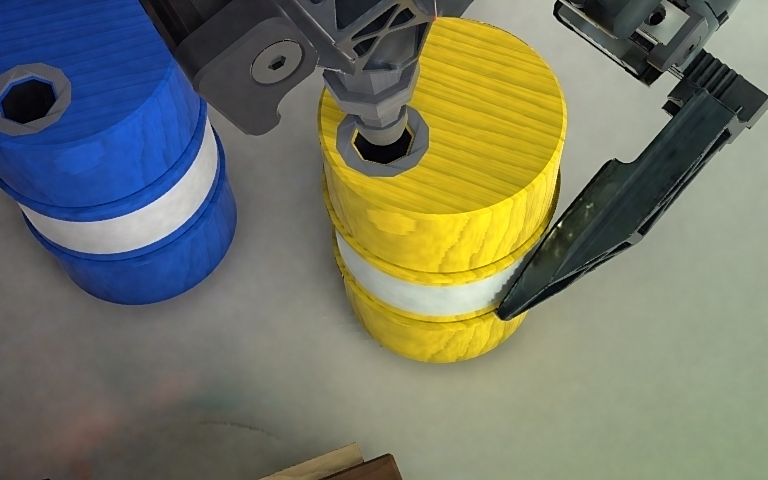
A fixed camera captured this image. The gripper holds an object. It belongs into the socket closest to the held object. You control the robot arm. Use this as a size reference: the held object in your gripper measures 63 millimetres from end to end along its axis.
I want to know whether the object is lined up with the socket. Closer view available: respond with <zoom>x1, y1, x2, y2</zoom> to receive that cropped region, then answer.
<zoom>290, 40, 450, 200</zoom>
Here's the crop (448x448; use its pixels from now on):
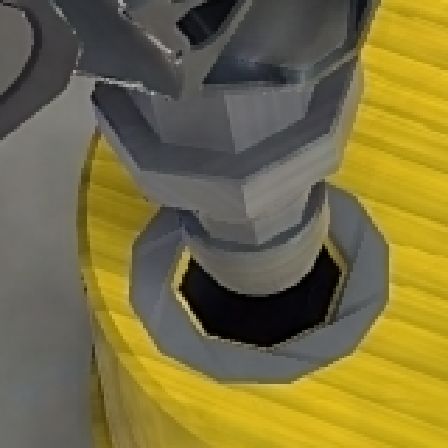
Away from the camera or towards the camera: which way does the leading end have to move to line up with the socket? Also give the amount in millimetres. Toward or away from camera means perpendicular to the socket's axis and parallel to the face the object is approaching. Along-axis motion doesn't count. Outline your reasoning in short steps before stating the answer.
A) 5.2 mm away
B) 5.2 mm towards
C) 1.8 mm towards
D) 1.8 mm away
Leading end at (261, 247), socket at (259, 274)
Gap along the axis ≈ 6.3 mm
Pushed straight in, it lands at (265, 291)
Its miss has a component of 17.3 px towards the camera
Scale that way ≈ 9.74 px/mm
Offset = 17.3 / 9.74 = 1.8 mm
=> D
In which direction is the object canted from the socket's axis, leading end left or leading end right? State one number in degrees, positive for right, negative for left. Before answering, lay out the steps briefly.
Leading end at (261, 247)
20 mm back along its center line: (231, 103)
If it were straight, that would be at (249, 94)
The difference has a component of 18.9 px left
At about 13.11 px/mm, that's 18.9 / 13.11 = 1.4 mm
Its rear end leans asin(1.4 / 20) = 4° that way, so its leading end points right
=> 4
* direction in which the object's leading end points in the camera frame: [0.11, 0.45, 0.88]
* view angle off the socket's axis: 35°
